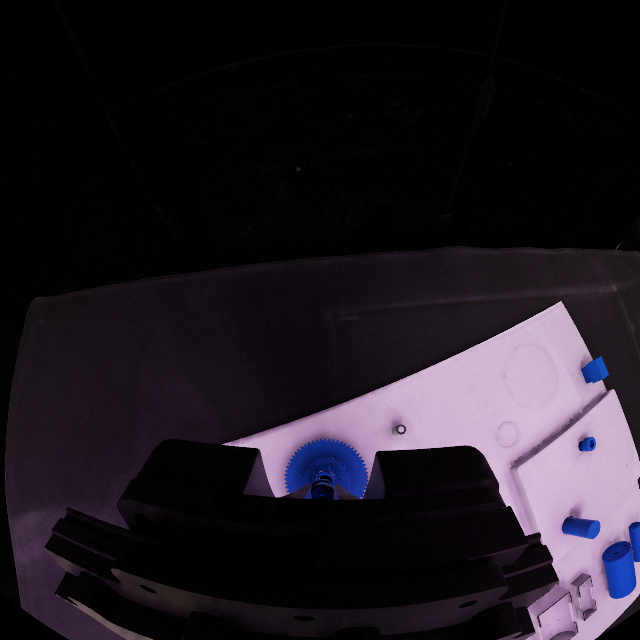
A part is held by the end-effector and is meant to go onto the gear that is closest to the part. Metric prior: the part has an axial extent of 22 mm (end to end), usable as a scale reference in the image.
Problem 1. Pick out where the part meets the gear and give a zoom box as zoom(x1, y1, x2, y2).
zoom(270, 440, 370, 540)
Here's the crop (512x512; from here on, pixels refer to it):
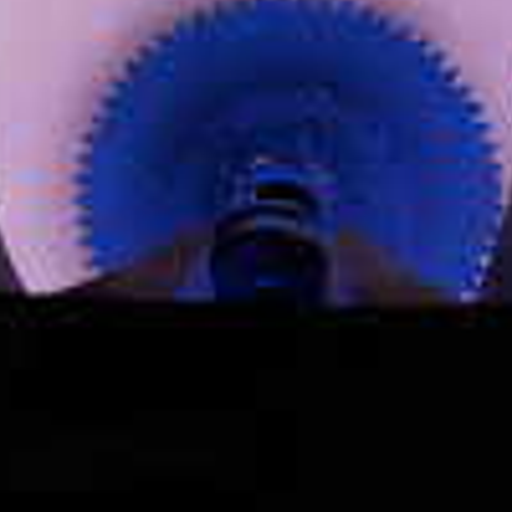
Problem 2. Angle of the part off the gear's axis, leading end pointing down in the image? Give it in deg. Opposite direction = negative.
-4
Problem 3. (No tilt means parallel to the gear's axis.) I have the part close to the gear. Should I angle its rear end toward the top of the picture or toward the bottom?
Top
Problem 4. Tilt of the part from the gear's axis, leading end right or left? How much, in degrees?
Left, 1°
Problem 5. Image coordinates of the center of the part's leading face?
[269, 263]
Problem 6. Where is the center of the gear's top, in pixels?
[278, 218]
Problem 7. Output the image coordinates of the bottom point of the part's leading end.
[270, 327]
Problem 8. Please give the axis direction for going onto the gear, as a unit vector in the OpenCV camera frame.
[0.04, 0.41, 0.91]
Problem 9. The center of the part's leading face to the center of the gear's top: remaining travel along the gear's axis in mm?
Unclear when looking along the axis: about 22 to 44 mm. A look from the side would help.
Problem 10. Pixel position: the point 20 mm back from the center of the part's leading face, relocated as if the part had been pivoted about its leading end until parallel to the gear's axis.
[263, 287]
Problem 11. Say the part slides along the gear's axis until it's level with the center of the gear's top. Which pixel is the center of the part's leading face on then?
[277, 234]
